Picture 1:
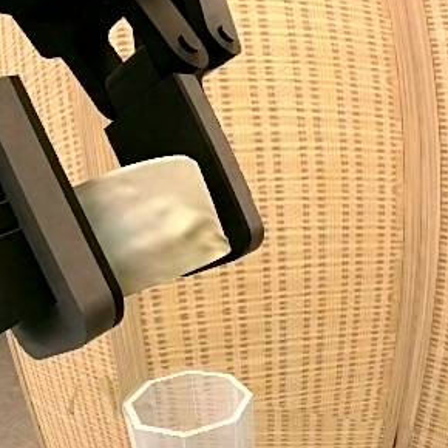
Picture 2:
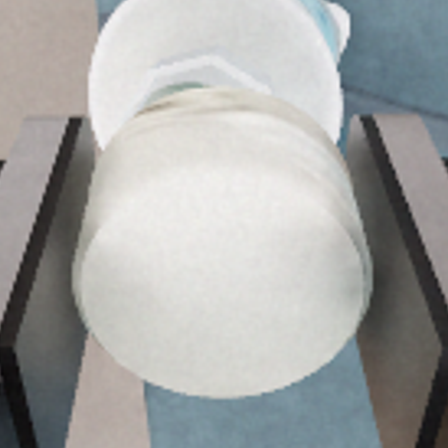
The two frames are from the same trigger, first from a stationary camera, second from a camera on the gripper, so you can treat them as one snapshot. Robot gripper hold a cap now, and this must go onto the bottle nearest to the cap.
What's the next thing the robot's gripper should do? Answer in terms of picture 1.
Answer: Swing the cap's tail end 12 degrees to the right and 6 degrees toward the viewer, pivoting on its leading end. Move the cap 5.0 mm to the right and 1.8 mm away from the viewer. Then guide it straight on.
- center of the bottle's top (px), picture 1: (187, 399)
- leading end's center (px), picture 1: (142, 279)
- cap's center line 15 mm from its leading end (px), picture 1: (111, 198)
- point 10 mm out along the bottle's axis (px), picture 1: (181, 353)
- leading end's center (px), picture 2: (220, 207)
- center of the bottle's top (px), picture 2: (200, 139)
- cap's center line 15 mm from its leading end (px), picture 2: (221, 284)
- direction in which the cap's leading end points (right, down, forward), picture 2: [0.03, -0.51, 0.86]
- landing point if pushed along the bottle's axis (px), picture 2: (231, 153)
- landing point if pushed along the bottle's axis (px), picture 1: (163, 407)
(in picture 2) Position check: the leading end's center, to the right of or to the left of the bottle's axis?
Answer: right
